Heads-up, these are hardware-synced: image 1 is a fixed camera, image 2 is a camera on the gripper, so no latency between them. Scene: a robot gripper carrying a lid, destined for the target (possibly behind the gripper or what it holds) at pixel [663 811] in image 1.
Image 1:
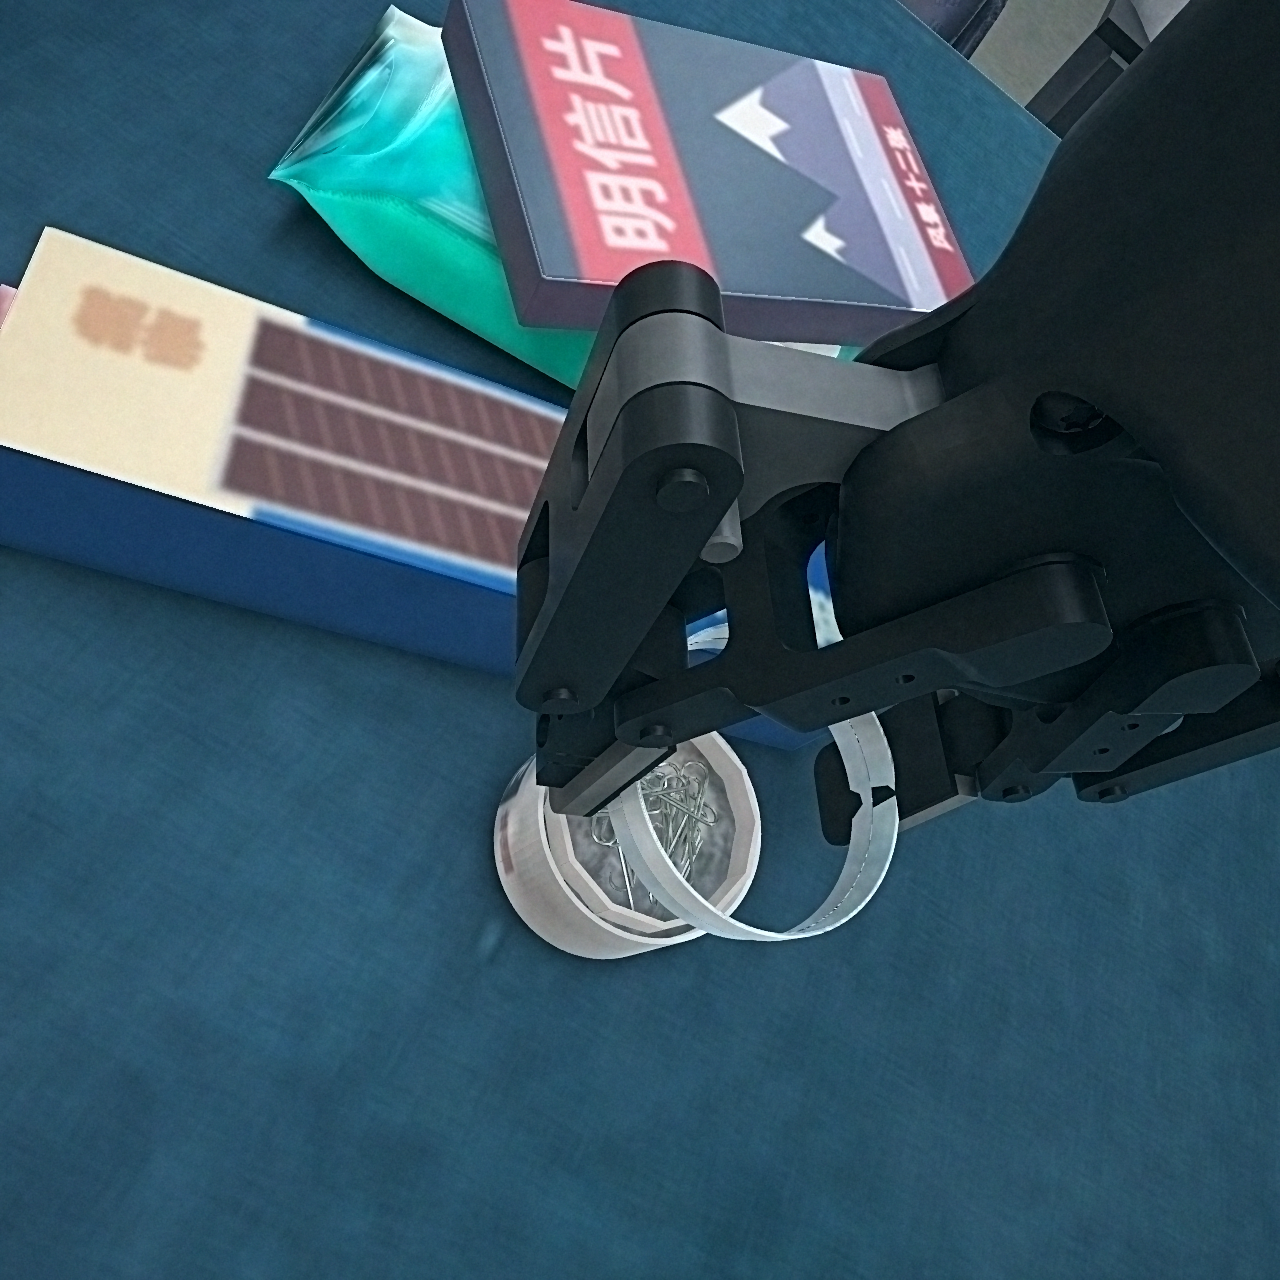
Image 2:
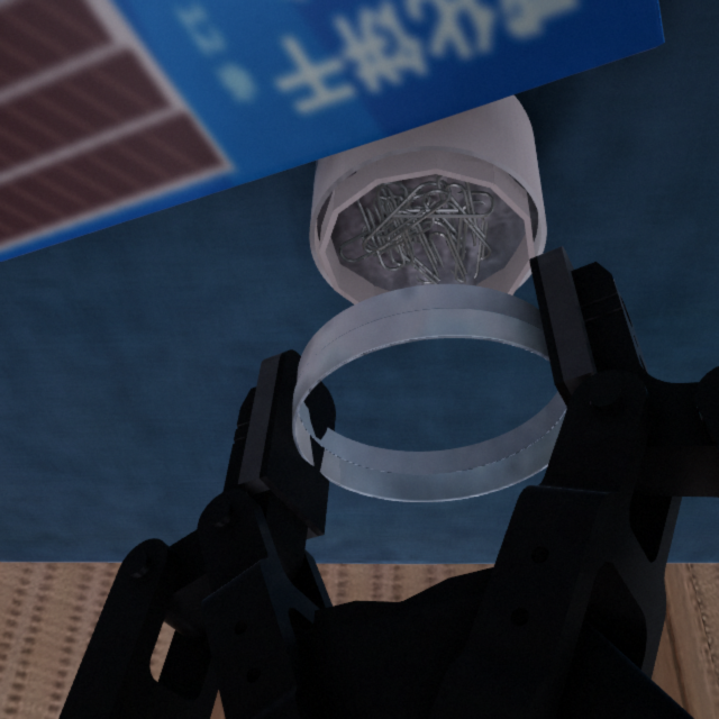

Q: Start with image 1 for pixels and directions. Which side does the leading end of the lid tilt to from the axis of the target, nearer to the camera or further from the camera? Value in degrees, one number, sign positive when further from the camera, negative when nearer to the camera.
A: -2
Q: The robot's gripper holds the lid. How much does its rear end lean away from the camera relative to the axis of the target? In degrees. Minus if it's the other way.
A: 2
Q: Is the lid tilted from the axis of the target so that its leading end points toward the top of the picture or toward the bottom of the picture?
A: up
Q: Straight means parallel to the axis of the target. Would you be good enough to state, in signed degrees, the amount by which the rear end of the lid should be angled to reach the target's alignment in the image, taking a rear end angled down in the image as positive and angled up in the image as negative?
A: -3°
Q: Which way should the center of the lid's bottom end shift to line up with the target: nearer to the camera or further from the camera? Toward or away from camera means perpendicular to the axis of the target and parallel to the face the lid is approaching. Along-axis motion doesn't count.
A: further
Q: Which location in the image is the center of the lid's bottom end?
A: (735, 786)
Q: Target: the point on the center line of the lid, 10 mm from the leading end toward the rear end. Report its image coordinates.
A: (765, 775)
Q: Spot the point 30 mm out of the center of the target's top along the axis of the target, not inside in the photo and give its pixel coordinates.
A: (728, 778)
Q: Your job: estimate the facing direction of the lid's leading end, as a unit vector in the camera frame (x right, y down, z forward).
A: [-0.47, 0.33, 0.82]
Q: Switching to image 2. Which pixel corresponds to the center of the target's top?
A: (427, 255)
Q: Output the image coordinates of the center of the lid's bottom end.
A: (431, 378)
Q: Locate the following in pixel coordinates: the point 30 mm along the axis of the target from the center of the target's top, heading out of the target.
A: (429, 354)
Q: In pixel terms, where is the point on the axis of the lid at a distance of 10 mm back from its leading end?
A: (435, 416)
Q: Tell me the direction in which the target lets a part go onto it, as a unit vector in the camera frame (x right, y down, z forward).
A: [0.03, -0.78, 0.63]
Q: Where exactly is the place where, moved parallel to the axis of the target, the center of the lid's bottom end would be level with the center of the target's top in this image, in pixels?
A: (428, 264)
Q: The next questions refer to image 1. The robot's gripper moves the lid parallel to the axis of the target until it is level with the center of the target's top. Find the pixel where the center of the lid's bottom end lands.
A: (659, 823)
